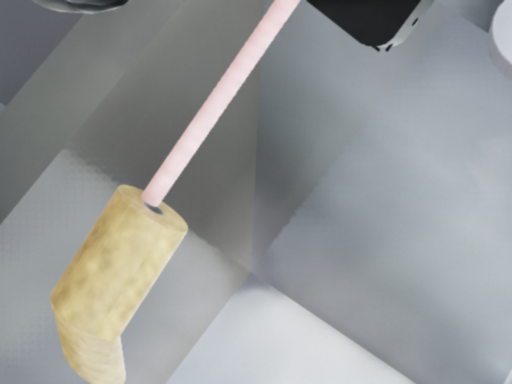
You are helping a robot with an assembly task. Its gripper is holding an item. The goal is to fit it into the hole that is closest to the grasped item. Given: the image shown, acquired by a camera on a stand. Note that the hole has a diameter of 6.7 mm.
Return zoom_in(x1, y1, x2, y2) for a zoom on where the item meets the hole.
zoom_in(90, 110, 230, 250)
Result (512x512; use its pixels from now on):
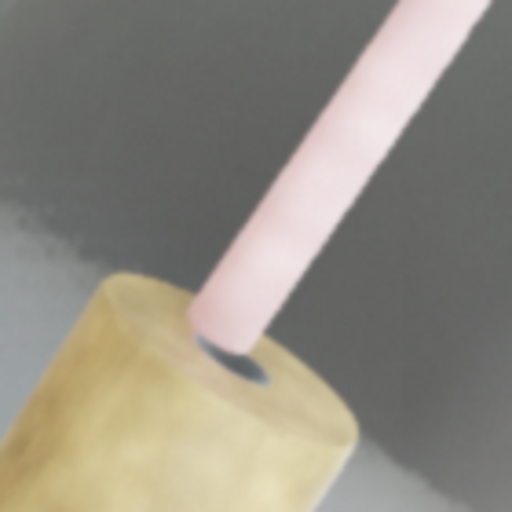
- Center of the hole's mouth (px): (232, 359)
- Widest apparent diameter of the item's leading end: 73 px
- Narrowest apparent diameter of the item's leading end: 25 px
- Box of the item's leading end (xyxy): [186, 308, 249, 354]
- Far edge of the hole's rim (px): (237, 349)
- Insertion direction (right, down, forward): [-0.53, 0.82, 0.23]
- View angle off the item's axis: 70°
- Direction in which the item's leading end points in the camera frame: [-0.55, 0.77, 0.31]
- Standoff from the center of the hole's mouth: 0.6 mm
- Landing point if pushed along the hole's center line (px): (213, 337)

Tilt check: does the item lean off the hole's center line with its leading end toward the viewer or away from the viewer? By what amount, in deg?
Away, 5°

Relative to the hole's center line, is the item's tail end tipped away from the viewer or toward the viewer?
Toward

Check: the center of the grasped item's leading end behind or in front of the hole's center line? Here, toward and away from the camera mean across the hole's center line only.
Behind

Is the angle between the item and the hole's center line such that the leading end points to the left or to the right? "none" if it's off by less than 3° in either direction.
none

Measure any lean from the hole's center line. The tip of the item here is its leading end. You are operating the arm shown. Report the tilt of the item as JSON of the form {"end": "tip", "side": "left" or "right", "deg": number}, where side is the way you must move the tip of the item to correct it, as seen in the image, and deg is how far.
{"end": "tip", "side": "right", "deg": 2}
